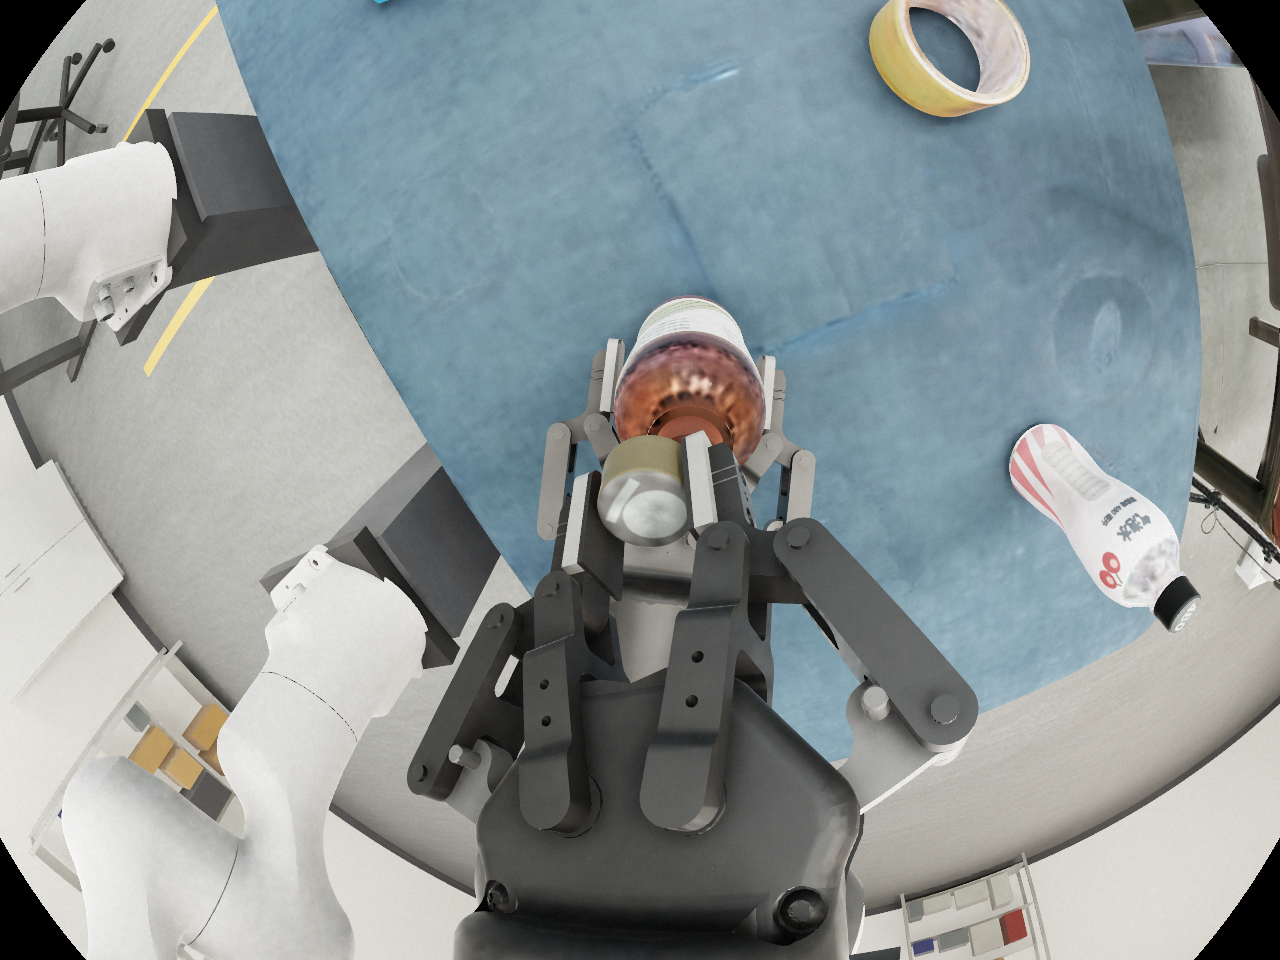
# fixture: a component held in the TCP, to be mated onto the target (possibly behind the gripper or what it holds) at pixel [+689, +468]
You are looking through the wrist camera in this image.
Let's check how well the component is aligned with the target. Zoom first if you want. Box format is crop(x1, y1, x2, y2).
crop(540, 300, 810, 570)
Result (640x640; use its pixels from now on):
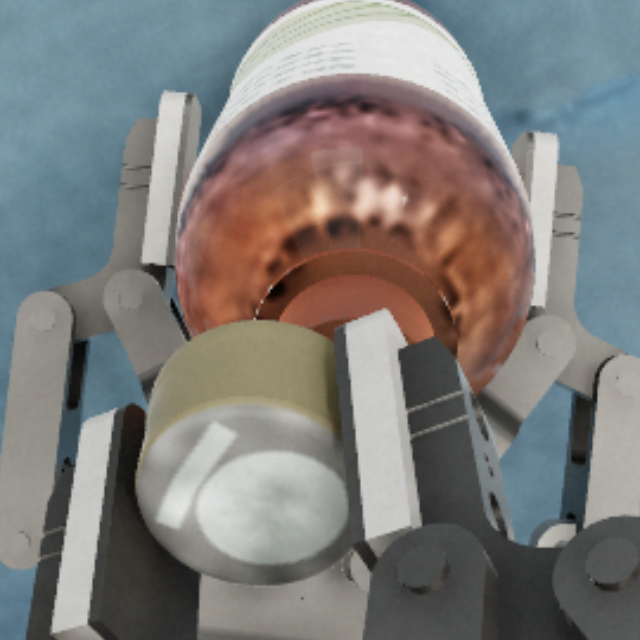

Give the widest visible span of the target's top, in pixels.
176 px

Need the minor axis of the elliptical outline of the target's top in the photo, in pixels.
156 px

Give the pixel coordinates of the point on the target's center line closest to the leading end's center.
(352, 438)

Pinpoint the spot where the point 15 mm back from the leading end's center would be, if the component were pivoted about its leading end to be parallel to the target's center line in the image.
(255, 477)

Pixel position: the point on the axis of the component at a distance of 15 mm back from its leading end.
(254, 489)

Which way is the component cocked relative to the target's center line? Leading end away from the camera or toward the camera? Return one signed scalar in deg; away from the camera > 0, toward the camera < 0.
-7

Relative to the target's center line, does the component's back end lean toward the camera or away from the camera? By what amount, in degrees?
Away, 7°

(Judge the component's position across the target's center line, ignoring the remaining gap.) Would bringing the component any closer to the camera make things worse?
Yes

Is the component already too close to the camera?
Yes

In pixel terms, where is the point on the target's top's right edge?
(441, 407)

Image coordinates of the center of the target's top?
(353, 399)

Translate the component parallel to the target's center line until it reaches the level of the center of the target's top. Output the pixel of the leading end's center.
(271, 381)
